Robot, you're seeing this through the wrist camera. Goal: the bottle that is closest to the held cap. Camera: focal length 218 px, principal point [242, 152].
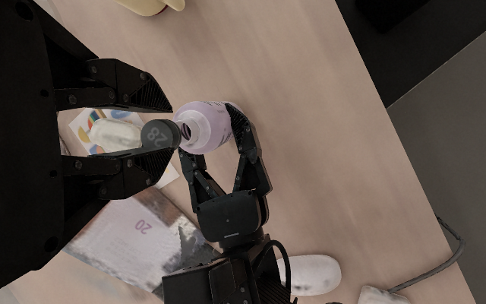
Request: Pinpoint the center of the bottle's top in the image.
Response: [181, 133]
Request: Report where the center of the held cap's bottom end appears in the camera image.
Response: [165, 136]
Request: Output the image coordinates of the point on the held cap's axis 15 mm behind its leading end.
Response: [157, 136]
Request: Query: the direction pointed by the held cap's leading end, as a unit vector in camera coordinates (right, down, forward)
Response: [0.12, -0.12, 0.99]
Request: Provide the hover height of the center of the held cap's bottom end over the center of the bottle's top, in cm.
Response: 2.05 cm
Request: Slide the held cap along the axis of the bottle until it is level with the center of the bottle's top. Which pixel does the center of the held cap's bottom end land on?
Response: [177, 133]
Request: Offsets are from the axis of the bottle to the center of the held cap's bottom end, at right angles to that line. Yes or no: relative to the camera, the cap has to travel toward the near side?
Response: Yes
